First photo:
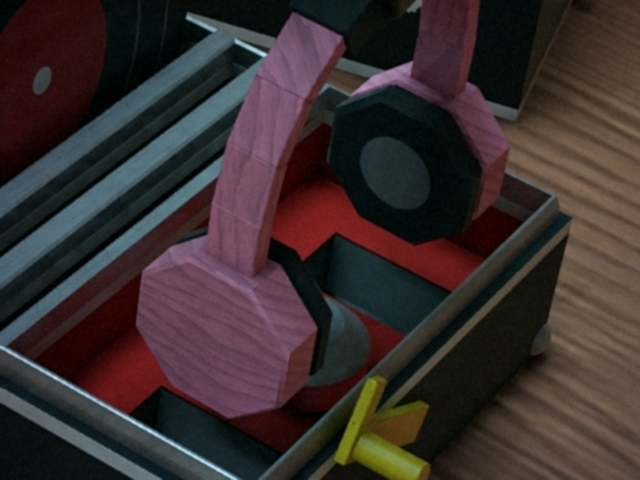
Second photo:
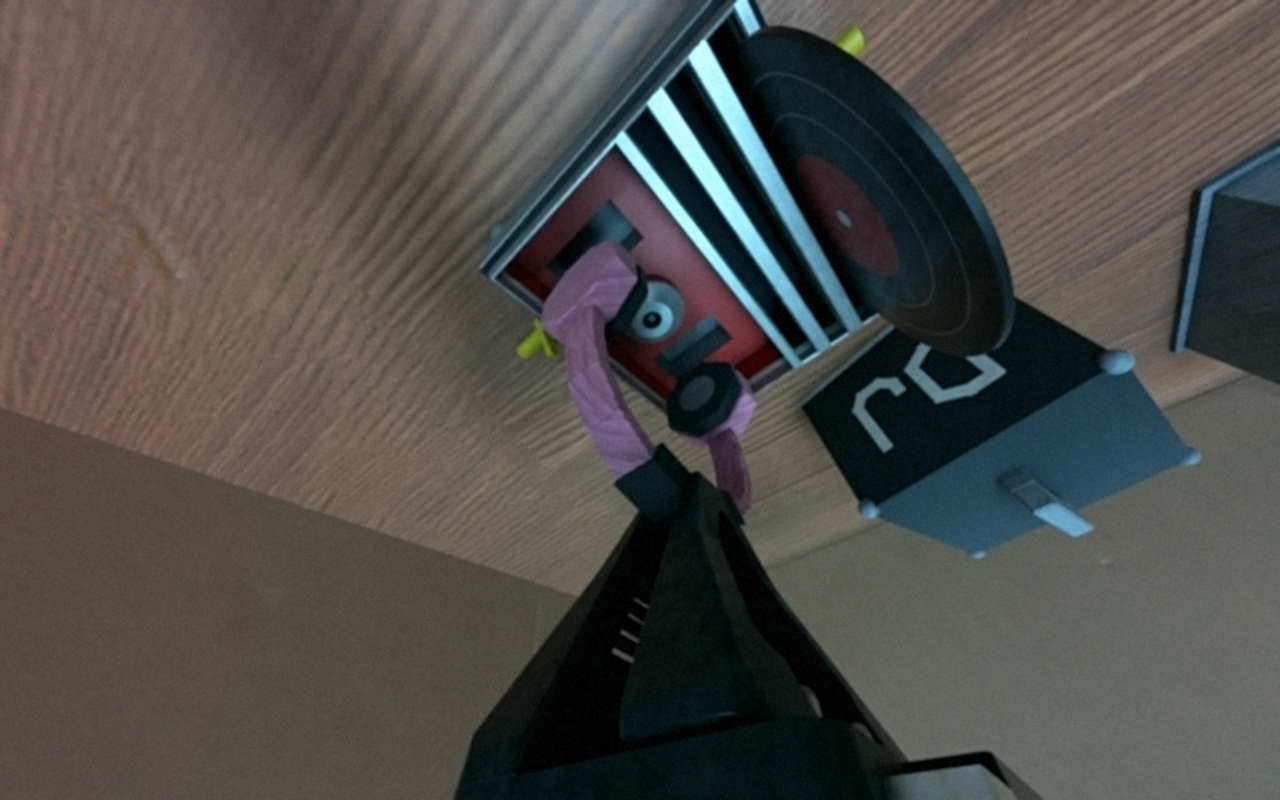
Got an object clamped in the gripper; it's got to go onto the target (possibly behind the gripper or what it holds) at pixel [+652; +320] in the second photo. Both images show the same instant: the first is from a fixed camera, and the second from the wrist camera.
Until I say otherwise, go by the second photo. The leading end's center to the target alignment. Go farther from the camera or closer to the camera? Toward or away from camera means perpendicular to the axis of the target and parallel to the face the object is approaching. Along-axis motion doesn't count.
Closer

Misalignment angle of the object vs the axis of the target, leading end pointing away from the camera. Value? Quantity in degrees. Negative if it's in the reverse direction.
1

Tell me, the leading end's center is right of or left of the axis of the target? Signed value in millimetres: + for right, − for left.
-1

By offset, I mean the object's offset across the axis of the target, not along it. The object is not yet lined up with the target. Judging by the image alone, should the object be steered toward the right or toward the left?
Toward the right

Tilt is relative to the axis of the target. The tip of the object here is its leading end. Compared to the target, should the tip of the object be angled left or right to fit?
Left.

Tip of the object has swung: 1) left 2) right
2

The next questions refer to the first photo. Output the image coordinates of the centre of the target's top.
[303, 319]

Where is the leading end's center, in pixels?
[318, 294]

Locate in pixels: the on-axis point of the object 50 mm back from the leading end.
[344, 149]

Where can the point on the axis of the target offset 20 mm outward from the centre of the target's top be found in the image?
[313, 261]

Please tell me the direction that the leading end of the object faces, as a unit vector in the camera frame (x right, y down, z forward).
[-0.13, 0.75, 0.65]

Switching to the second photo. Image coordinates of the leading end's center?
[653, 333]

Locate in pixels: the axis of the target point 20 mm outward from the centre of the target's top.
[657, 341]

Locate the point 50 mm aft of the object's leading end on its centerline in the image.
[665, 395]

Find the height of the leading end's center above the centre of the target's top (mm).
9 mm

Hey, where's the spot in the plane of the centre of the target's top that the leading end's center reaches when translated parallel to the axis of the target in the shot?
[651, 325]

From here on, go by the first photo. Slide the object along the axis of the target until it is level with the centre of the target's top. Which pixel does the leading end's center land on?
[314, 318]

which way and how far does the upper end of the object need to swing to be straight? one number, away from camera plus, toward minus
+2°

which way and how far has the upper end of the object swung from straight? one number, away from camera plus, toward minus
-2°

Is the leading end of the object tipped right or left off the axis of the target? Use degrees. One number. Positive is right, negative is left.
0

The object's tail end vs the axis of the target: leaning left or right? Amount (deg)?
0 degrees
